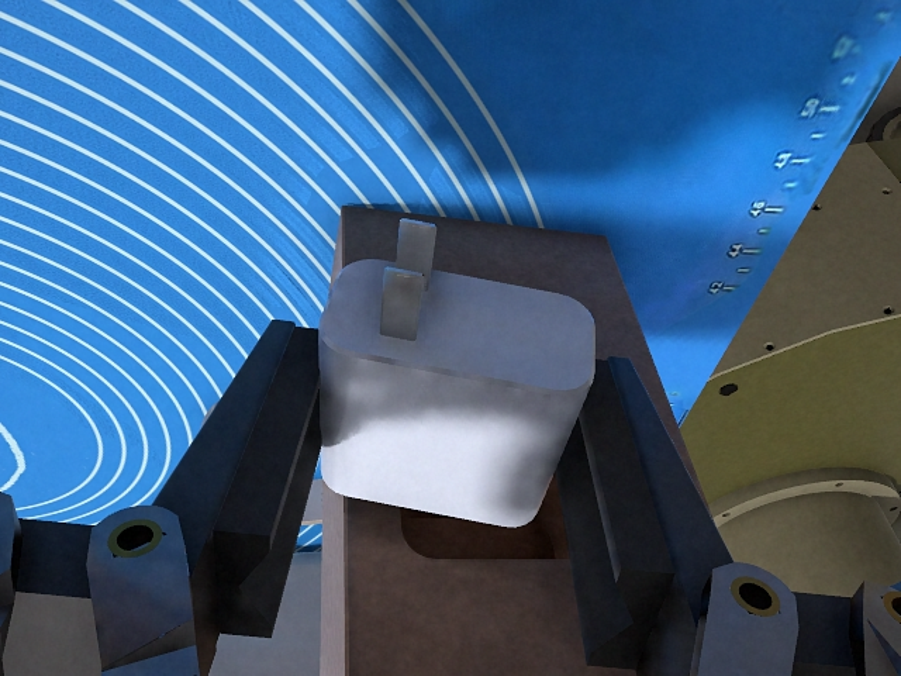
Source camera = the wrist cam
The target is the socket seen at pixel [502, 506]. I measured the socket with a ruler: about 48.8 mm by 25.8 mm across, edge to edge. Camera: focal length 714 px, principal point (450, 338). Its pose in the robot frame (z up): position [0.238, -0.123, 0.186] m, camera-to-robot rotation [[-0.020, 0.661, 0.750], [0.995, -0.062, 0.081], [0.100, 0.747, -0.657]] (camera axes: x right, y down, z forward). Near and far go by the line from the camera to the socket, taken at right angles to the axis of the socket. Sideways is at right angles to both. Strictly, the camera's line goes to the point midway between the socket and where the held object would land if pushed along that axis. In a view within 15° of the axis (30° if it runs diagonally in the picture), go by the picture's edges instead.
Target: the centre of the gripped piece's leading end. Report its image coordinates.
(434, 462)
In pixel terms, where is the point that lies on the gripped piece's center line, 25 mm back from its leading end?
(448, 392)
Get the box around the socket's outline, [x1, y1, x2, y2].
[396, 456, 611, 559]
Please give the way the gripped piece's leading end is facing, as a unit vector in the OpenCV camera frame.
[-0.12, 0.68, 0.72]
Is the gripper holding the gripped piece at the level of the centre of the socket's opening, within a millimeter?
no
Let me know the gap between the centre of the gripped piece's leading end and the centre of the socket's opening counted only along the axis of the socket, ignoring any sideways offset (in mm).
11.0
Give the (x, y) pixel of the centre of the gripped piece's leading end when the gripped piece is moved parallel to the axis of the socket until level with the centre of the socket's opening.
(424, 487)
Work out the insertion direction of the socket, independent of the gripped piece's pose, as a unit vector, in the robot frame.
[0.98, -0.21, 0.00]
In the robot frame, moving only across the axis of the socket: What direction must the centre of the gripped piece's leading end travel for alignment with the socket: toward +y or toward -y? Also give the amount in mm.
17.9 mm +y
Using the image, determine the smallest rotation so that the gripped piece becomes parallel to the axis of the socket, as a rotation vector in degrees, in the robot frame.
[0, 1, -6]
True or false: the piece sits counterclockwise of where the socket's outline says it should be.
False.
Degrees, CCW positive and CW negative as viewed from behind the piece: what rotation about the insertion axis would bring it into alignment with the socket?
14°
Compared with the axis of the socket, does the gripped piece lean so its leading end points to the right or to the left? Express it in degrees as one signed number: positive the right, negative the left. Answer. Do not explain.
6
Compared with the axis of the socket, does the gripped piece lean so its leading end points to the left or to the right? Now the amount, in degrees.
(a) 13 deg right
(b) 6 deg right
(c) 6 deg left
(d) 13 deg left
b
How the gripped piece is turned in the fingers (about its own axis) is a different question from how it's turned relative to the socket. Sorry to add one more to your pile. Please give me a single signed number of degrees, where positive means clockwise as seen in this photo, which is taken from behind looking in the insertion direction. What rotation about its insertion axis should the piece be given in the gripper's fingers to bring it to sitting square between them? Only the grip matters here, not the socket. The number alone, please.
-5
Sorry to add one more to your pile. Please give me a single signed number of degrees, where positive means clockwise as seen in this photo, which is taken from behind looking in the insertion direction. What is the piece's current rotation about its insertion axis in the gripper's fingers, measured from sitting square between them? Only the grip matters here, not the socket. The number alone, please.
5
